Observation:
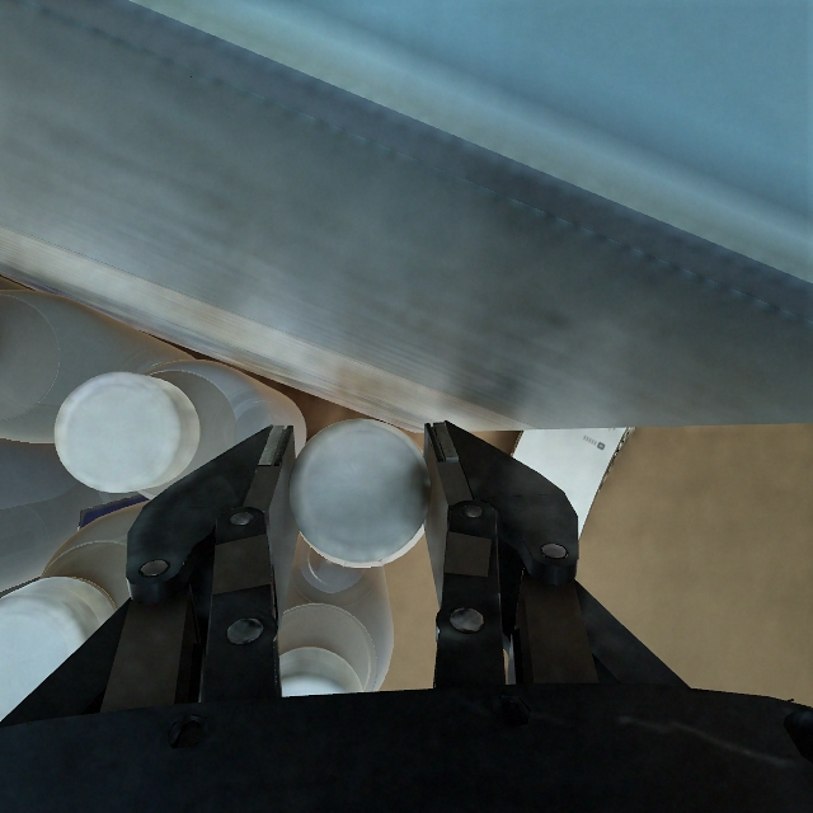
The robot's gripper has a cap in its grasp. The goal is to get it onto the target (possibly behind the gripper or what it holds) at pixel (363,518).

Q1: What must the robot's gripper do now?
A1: Swing the cap's tail end 13° down in the image, pivoting on its leading end. Move the cap 7.2 mm down in the image. Then guide it straight on.
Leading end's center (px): (360, 495)
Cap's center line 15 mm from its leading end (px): (360, 487)
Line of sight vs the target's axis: 9°

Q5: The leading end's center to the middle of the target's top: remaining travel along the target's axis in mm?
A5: Can't tell exactly when looking along the axis: probably 6 to 21 mm. A look from the side would settle it.
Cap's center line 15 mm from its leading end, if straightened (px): (360, 503)
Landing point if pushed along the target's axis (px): (360, 491)
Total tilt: 13°
